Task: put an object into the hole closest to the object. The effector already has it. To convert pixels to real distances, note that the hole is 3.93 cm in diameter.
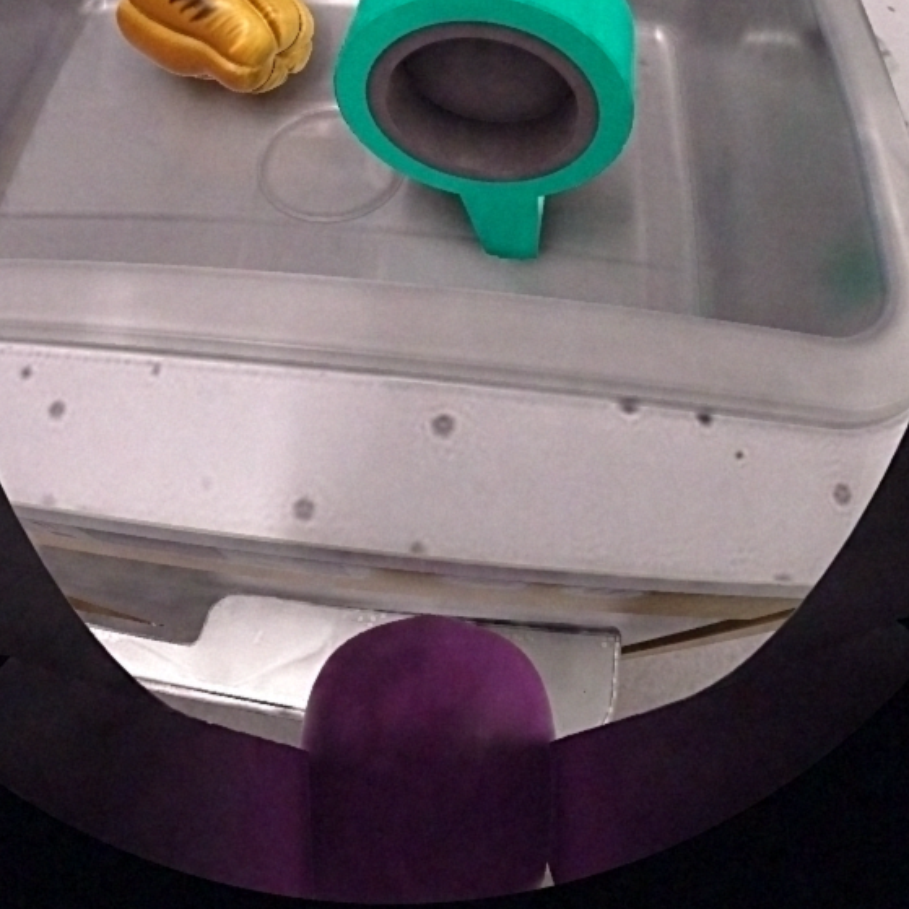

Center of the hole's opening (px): (481, 109)
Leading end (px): (430, 613)
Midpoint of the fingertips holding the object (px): (420, 777)
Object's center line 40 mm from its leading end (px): (426, 874)
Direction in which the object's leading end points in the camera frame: [0.01, -0.93, 0.37]
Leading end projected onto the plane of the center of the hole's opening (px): (512, 121)

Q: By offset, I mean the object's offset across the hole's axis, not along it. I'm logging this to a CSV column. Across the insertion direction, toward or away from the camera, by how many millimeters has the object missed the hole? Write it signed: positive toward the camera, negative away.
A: -1.7

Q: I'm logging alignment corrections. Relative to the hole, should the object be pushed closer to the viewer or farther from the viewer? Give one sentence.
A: It should be pushed closer to the viewer.

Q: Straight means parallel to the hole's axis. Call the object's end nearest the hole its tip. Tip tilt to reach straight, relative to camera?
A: 3° toward the camera.

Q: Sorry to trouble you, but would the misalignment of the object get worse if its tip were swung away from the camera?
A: Yes

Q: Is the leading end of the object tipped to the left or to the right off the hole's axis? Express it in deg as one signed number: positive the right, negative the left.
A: -9
